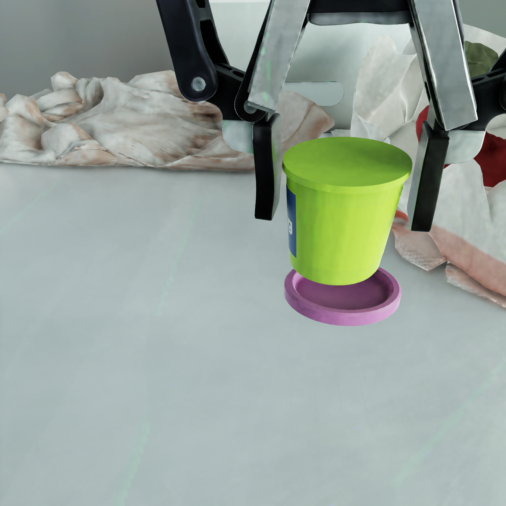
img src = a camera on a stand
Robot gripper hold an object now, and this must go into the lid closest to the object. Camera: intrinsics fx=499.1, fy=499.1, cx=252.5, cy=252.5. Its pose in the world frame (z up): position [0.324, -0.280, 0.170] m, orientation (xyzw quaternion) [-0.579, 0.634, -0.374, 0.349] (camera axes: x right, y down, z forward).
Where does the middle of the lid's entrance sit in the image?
(342, 283)
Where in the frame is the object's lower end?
(333, 260)
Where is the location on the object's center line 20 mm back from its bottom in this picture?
(336, 220)
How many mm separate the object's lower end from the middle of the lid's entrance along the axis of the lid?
13.1 mm
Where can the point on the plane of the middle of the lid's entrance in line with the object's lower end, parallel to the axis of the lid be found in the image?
(331, 286)
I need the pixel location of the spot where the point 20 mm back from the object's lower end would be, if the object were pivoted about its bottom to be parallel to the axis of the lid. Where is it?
(337, 217)
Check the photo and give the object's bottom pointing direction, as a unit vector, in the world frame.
[0.11, -0.03, -0.99]
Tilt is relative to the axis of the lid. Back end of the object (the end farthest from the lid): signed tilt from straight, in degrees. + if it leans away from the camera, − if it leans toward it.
-6°
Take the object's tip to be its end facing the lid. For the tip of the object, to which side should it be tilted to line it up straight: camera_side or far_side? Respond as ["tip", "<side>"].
["tip", "camera_side"]
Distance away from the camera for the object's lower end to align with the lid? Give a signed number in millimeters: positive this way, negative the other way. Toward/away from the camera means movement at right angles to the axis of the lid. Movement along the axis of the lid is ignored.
3.8
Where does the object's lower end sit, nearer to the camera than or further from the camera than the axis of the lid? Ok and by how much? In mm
3.8 mm nearer
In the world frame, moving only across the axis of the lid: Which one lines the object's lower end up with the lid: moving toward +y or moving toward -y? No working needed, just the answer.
-y
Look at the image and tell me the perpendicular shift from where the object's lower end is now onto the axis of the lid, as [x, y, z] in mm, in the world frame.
[2.5, -5.2, 0.0]
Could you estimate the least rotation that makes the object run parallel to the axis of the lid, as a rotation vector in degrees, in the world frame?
[2, 6, 0]
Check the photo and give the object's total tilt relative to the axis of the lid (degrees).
6
